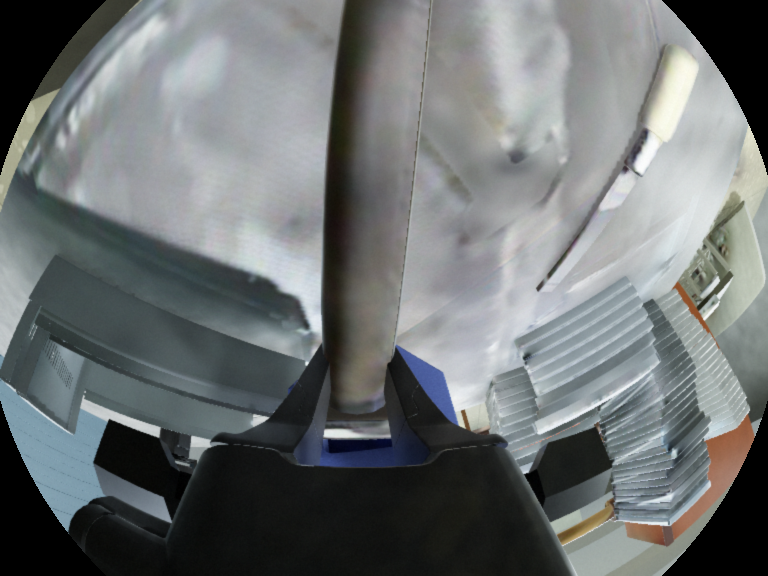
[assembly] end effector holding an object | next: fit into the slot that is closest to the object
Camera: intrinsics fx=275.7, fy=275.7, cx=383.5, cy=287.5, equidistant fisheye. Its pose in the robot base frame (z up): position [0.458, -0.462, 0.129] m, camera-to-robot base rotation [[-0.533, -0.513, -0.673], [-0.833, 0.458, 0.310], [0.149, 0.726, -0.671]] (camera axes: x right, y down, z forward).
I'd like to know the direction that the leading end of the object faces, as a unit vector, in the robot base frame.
[-0.76, 0.61, 0.23]

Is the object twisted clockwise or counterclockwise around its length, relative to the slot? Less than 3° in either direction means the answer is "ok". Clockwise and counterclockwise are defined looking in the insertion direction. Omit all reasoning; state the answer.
clockwise

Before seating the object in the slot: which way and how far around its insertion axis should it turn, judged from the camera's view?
counterclockwise 6°

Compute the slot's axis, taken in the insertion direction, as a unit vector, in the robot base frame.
[-0.80, 0.60, 0.00]

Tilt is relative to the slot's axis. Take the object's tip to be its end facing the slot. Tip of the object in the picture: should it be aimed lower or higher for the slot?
higher

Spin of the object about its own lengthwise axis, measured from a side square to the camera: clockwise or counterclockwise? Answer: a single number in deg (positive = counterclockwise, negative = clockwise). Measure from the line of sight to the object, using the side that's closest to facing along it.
5

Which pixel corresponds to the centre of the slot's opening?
[374, 426]

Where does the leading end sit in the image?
[365, 422]

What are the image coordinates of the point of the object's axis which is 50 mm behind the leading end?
[368, 374]

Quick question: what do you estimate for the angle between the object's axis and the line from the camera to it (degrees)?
29°

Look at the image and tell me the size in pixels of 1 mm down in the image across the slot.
1.4

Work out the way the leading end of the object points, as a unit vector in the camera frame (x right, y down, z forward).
[-0.07, 0.83, 0.55]

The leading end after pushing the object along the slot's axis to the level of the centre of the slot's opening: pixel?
[365, 425]

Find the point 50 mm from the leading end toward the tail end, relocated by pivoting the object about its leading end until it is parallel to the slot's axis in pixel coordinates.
[366, 395]

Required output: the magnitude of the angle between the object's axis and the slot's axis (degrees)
13°
